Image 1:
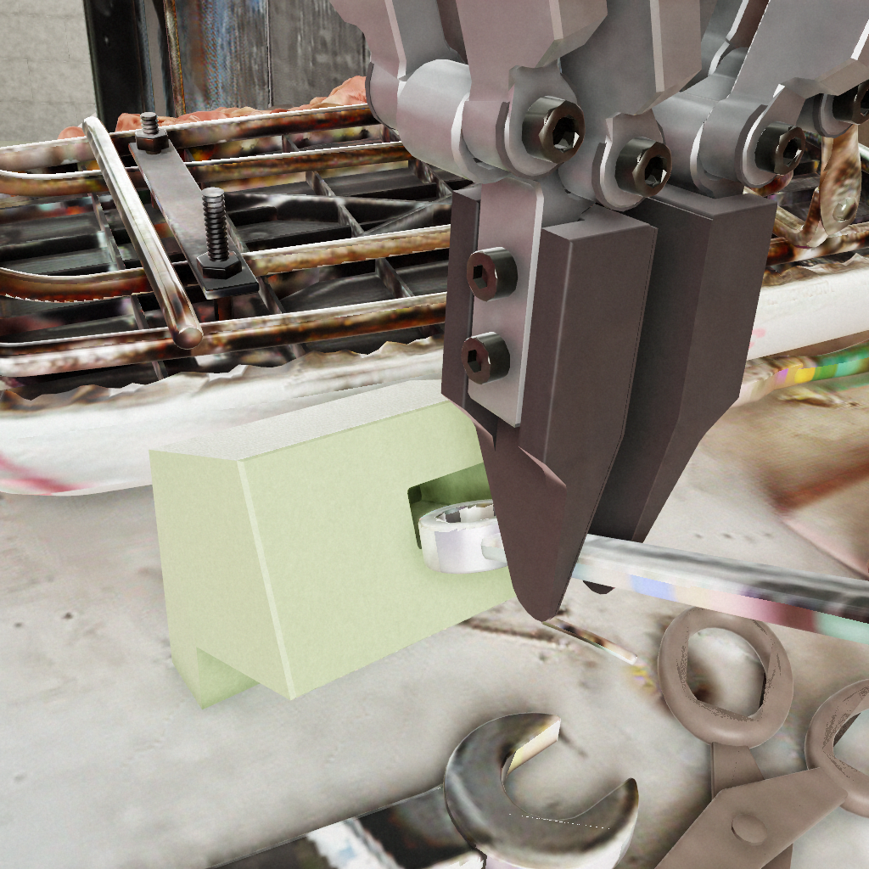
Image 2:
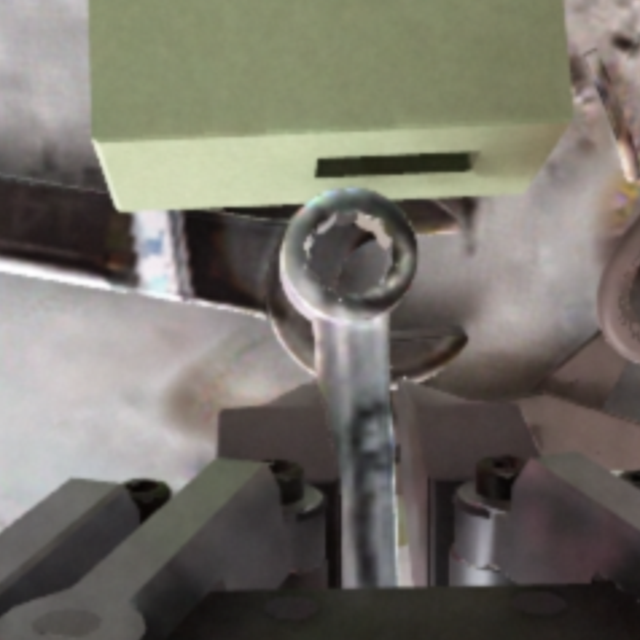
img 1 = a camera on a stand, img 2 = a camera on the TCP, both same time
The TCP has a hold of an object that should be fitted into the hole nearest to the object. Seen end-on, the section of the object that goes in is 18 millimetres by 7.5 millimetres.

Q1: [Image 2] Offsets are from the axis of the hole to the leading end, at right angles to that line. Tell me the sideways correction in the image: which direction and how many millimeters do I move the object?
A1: Right, 7.0 mm

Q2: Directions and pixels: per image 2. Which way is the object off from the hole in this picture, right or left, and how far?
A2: Left, 7.0 mm

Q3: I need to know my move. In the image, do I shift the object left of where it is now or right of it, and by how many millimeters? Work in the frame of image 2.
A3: Right of it, 7.0 mm

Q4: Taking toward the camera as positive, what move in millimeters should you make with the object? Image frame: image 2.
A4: 1.9 mm
